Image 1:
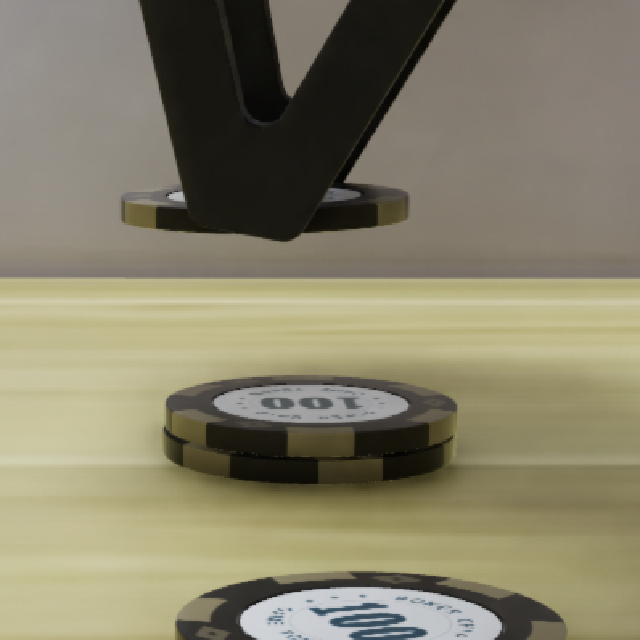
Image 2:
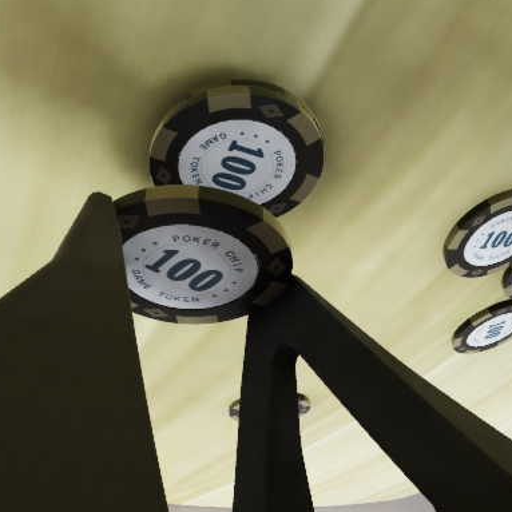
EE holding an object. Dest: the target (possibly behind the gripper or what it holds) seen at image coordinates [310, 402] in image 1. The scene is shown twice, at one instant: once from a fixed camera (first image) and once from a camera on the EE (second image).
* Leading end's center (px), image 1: (264,218)
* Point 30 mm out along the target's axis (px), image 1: (314,185)
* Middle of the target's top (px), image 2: (237,168)
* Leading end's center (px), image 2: (187,258)
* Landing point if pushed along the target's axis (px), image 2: (189,175)
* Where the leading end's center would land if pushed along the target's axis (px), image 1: (262,389)
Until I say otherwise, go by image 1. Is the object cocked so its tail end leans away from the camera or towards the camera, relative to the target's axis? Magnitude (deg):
1 degree away
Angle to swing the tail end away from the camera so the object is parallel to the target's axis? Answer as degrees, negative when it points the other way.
-1
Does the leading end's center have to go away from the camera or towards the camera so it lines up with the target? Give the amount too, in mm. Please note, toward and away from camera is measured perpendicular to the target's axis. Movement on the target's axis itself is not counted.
9 mm towards
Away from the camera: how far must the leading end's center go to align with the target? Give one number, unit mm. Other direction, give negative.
-9
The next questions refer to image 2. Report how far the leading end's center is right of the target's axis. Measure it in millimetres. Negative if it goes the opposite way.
-11
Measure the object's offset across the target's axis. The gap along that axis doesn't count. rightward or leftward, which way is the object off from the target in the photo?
leftward
